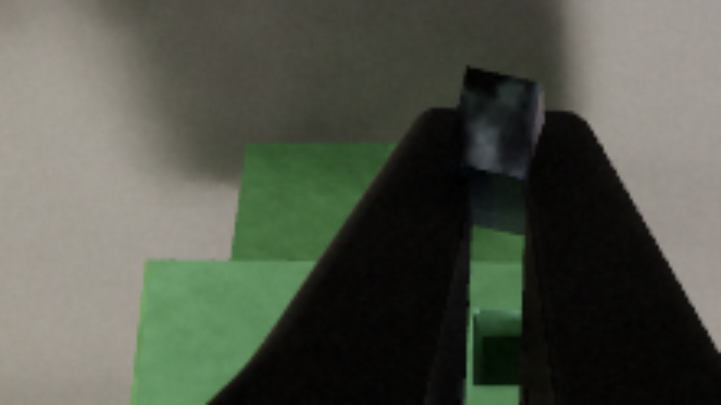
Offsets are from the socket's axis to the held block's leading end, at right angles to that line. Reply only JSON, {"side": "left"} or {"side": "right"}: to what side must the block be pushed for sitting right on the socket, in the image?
{"side": "left"}
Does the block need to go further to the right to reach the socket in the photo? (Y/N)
N
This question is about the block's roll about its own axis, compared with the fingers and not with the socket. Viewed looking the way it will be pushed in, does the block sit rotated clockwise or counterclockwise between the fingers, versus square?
clockwise
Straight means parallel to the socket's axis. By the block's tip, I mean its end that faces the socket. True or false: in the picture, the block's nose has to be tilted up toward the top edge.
False
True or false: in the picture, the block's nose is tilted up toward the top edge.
True
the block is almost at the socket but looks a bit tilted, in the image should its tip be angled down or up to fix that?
its tip should be angled down.
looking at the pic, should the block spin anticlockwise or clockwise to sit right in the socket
anticlockwise
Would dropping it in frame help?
Yes
